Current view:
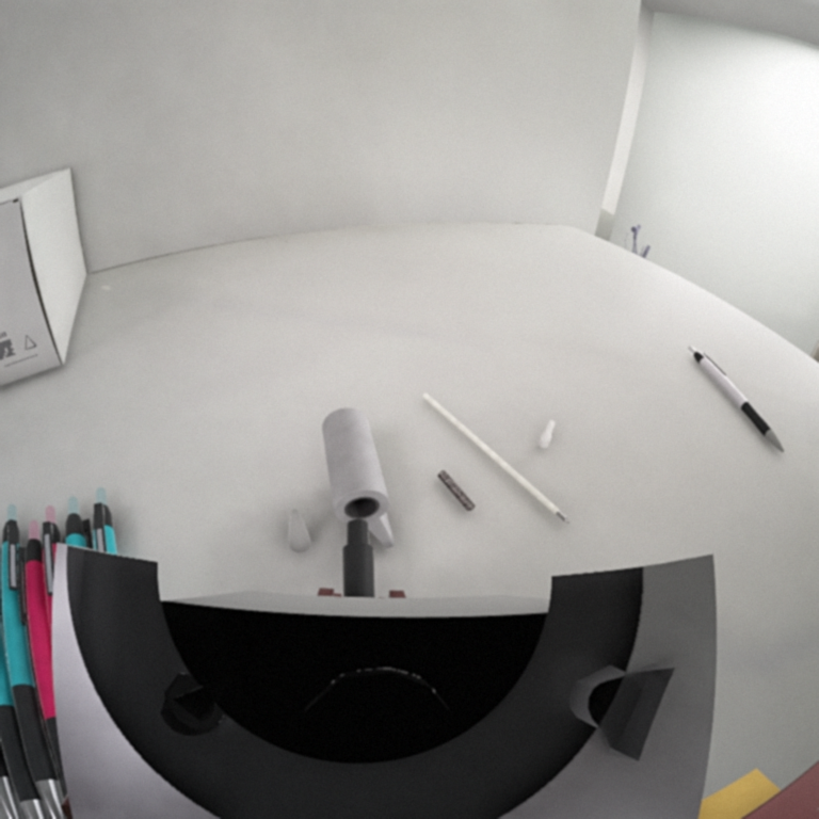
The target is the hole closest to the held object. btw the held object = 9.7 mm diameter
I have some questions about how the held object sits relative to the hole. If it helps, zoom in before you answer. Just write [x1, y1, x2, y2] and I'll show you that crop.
[220, 450, 430, 660]
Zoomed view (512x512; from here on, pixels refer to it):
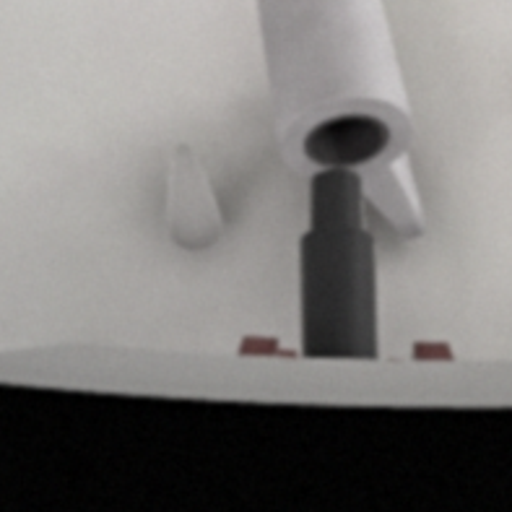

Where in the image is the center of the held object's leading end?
(335, 182)

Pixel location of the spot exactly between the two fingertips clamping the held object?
(344, 430)

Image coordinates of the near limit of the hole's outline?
(342, 118)

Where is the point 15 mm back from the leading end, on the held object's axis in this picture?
(338, 287)

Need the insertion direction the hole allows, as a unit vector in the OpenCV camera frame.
[-0.24, -0.62, 0.75]

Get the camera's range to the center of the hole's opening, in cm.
14.5 cm

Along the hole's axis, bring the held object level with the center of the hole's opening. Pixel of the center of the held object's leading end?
(323, 121)

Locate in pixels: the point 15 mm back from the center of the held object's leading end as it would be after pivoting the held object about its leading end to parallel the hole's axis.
(356, 281)

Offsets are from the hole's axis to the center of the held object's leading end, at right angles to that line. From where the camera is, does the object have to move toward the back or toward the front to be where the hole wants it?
back

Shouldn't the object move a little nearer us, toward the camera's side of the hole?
No

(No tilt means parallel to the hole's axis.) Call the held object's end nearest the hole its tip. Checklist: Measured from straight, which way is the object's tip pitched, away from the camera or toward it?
The tip is pitched 4° toward the camera.

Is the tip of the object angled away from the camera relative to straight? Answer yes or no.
no

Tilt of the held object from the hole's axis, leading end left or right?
Right

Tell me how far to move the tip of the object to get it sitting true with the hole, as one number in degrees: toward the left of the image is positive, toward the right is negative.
9°

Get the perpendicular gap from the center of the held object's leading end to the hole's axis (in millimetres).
6.0
